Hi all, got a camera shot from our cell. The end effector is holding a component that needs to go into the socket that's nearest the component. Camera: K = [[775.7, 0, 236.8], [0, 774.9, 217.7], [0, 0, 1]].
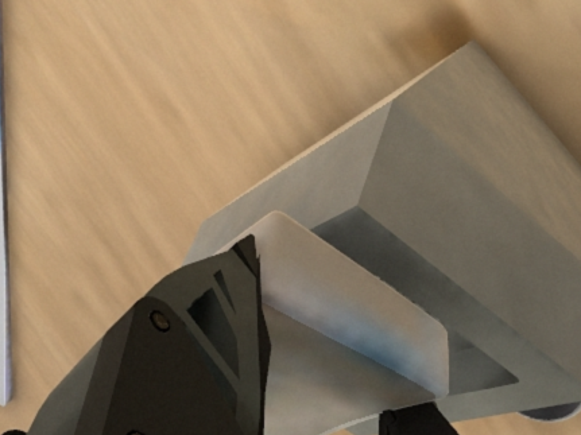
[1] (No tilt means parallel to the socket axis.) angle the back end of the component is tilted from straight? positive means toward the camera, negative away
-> +10°

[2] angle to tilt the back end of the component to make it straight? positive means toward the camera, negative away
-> -10°

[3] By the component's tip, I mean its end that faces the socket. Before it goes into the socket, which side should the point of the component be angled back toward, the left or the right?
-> It should be angled back toward the right.

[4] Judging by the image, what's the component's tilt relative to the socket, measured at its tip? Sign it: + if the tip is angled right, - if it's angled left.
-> -7°

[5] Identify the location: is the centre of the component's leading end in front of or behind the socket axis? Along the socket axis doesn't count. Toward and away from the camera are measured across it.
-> In front

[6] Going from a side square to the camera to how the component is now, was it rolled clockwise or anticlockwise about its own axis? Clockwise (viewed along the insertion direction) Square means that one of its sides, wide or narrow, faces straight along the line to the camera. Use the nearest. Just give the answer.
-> Clockwise

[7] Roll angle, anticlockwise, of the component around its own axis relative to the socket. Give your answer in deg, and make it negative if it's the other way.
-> 0

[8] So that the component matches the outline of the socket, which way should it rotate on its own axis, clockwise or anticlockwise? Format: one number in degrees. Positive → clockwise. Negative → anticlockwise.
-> 0

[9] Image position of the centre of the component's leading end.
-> [277, 323]

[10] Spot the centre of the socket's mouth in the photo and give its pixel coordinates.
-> [363, 353]

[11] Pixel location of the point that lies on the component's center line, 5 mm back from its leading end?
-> [273, 339]

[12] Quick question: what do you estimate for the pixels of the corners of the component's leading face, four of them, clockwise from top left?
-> [126, 320], [278, 199], [449, 326], [276, 415]

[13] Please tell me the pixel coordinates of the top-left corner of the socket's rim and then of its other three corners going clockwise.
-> [227, 328], [374, 267], [523, 381], [355, 415]

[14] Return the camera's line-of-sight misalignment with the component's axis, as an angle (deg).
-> 52

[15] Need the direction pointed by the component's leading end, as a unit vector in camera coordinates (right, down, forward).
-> [0.21, -0.67, 0.71]

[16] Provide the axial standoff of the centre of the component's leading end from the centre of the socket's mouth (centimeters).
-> 1.54

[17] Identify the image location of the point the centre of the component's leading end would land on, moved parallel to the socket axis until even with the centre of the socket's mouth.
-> [296, 273]

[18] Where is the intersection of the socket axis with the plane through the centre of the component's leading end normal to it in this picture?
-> [348, 402]

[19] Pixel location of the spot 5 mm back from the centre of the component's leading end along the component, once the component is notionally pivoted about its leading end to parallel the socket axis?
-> [270, 341]
